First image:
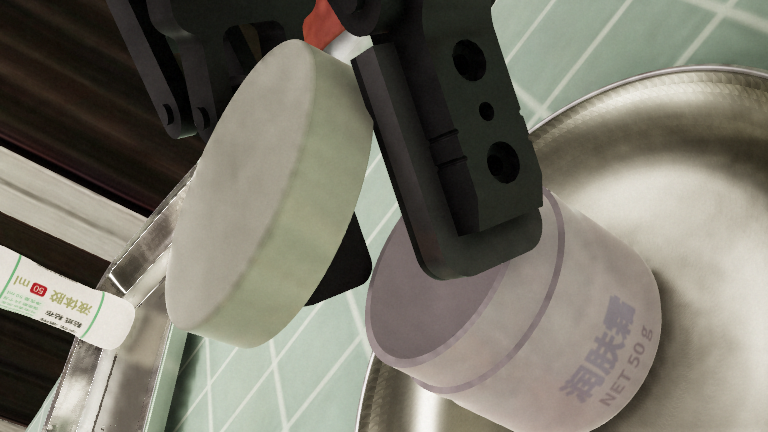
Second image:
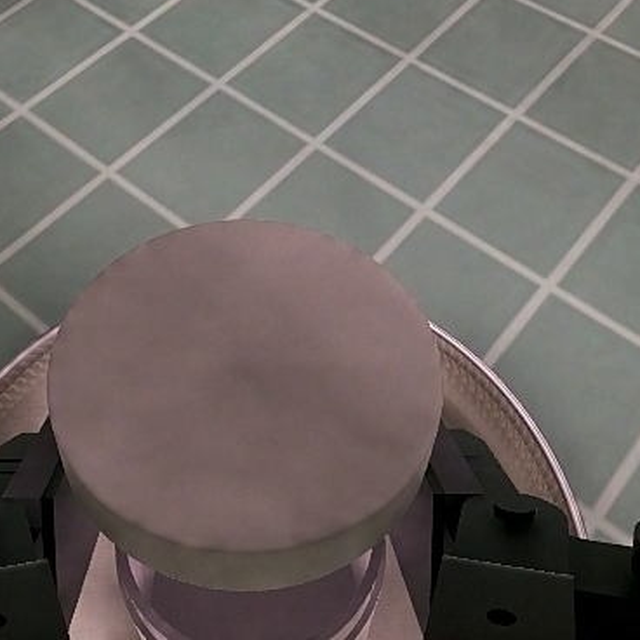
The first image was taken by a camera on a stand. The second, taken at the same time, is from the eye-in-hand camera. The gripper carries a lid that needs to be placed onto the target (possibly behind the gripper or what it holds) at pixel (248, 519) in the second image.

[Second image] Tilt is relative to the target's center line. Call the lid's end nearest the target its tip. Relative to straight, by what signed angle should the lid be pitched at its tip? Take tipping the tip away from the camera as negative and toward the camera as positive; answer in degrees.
-5.5°
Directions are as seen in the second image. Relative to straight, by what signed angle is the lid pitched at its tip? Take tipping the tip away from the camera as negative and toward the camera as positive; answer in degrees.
+5.5°
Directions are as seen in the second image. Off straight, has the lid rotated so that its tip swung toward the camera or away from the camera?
Toward the camera
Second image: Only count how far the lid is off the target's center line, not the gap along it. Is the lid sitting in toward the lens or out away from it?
out
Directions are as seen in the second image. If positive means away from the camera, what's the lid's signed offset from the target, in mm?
+4.4 mm
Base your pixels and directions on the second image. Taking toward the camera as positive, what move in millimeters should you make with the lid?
4.4 mm
